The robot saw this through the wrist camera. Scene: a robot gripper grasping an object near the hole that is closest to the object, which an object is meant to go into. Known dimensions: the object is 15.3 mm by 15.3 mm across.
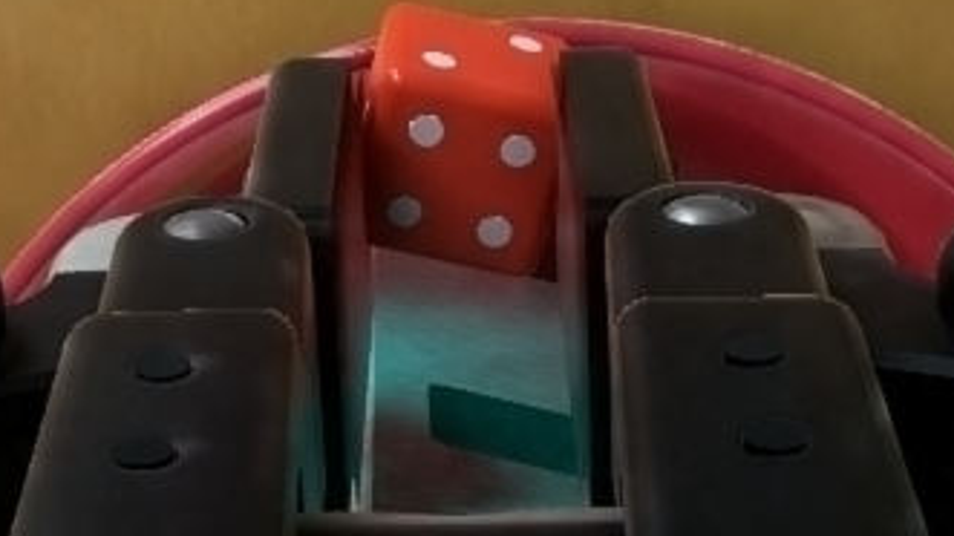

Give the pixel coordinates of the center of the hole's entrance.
(531, 434)

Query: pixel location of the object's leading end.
(436, 222)

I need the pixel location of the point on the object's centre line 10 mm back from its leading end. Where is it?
(466, 111)

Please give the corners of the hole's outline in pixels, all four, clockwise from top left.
(426, 381), (624, 428), (646, 493), (430, 441)

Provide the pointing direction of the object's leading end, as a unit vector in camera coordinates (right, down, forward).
[-0.20, 0.91, 0.37]

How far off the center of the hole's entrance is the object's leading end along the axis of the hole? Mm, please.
15.7 mm

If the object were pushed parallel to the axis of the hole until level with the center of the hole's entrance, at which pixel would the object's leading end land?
(391, 408)

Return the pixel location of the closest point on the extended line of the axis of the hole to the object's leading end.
(577, 250)

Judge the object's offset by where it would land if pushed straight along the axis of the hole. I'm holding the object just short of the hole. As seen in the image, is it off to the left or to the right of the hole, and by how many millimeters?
To the left, 11.4 mm

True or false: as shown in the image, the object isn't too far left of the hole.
False

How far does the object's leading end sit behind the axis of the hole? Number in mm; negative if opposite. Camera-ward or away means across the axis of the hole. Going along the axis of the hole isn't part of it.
-3.3

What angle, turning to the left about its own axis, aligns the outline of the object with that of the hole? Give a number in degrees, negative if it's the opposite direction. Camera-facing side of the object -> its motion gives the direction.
+3

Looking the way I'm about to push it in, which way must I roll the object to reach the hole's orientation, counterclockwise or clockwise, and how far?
Clockwise, 3°.

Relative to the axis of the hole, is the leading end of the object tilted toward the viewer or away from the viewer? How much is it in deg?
15° away

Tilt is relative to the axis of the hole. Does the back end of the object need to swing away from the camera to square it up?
Yes

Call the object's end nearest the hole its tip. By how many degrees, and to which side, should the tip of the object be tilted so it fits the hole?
2° to the right

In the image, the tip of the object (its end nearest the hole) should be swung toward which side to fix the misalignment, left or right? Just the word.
right

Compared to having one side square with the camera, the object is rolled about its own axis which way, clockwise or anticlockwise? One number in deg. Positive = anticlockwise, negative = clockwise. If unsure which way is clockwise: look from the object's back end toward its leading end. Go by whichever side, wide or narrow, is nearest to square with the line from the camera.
+7
